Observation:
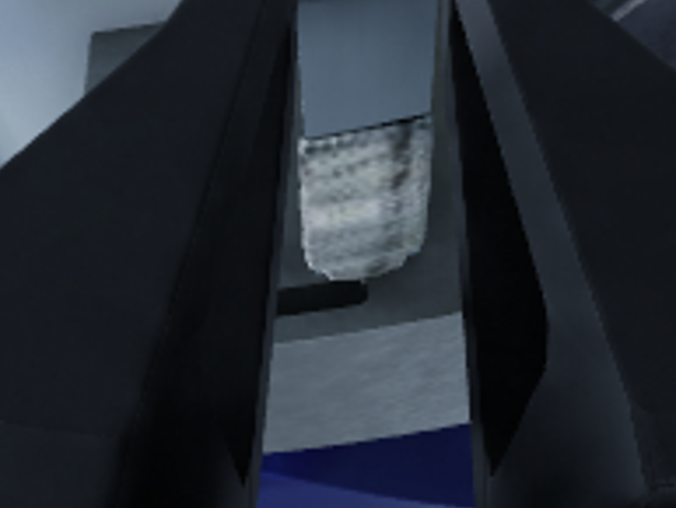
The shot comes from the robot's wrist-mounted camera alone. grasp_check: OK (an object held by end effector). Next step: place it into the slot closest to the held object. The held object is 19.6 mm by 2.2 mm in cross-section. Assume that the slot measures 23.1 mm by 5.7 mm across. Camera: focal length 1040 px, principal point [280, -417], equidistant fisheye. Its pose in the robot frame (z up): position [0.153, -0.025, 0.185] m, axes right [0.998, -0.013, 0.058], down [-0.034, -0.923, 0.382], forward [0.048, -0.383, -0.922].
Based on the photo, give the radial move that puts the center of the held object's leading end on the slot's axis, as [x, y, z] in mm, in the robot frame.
[-11.5, -2.3, 1.6]
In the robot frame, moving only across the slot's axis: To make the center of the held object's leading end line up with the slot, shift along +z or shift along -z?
+z
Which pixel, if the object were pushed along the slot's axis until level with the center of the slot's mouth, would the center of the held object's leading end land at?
[368, 280]
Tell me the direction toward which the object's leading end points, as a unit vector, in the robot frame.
[0.04, -1.00, -0.02]
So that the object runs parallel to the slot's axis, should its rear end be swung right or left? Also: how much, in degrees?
9° left
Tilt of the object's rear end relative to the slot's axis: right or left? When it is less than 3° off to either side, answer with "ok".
Right
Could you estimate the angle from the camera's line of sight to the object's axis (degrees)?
28
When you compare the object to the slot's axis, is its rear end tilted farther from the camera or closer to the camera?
Closer
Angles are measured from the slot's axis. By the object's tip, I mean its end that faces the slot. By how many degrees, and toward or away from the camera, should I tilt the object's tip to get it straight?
3 degrees, toward the camera.
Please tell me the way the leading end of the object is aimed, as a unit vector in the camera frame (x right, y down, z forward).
[0.05, 0.91, 0.40]
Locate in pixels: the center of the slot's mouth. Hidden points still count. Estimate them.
[299, 300]
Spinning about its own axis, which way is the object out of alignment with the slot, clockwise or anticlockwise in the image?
It's out anticlockwise.
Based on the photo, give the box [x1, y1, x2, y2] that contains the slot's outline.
[232, 277, 368, 321]
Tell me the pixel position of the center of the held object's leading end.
[365, 272]
